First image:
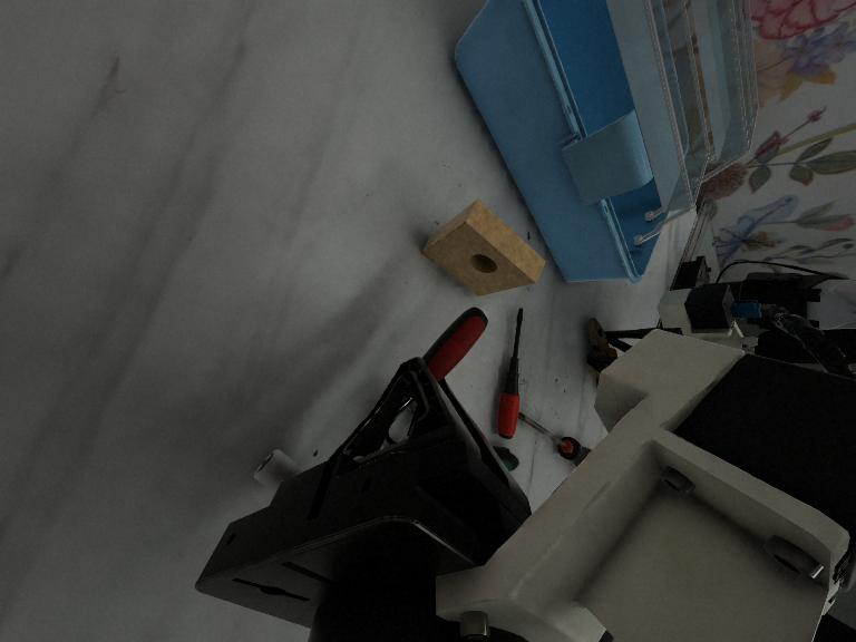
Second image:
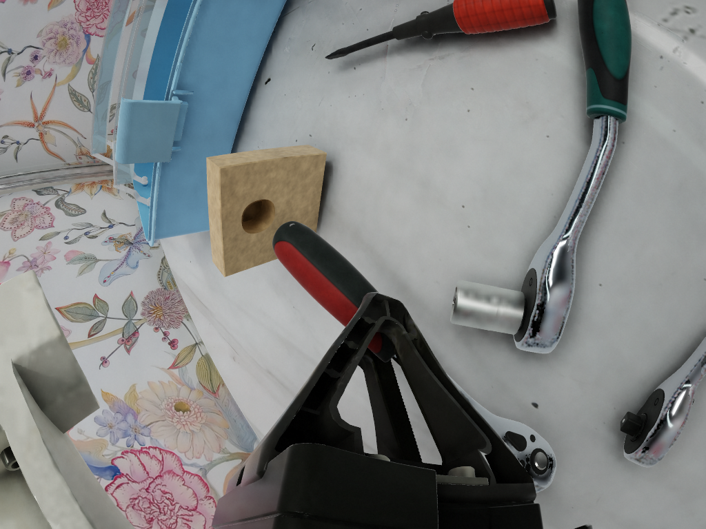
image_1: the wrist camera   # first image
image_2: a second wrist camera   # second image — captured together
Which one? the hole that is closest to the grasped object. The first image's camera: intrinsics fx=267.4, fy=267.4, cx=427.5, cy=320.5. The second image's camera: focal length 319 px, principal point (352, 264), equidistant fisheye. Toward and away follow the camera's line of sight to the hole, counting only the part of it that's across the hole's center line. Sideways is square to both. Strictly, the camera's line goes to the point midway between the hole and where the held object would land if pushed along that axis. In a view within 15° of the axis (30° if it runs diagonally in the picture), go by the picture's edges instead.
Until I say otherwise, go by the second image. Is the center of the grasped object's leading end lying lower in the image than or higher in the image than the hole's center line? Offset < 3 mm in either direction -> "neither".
neither
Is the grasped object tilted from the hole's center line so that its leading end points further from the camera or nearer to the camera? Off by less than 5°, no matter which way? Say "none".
nearer
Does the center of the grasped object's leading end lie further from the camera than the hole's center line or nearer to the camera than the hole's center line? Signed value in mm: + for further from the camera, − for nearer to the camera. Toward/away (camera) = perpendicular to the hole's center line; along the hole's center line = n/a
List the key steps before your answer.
The second image: leading end at (281, 231), hole at (258, 216)
The first image: leading end at (481, 312), hole at (482, 264)
Let g be the gap along the axis, d the offset away from the second image's camera, and s the offset downward in the second image
s ≈ -1.8 mm
In the second image it looks 11.4 mm out along the axis: 0.63 g + 0.77 d + 0.01 s = 11.4
In the first image it looks 12.7 mm across the axis (right is positive): -0.95 d - 0.3 s = 12.7
Solving: g = 33.8 mm, d = -12.8 mm
So: -12.8
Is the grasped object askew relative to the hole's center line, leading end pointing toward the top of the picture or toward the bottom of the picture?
up
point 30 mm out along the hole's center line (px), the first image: (465, 300)
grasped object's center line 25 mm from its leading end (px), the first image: (455, 340)
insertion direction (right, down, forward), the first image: [0.44, -0.86, 0.27]
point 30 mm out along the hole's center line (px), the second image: (290, 243)
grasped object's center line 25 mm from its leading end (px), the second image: (320, 270)
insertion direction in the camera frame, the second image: [-0.68, -0.51, 0.53]
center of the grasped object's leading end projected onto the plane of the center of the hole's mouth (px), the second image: (246, 201)
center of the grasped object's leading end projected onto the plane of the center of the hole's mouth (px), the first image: (500, 270)
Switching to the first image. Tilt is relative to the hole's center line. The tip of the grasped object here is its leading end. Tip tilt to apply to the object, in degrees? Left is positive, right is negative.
+17°
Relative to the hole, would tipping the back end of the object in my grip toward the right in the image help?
Yes
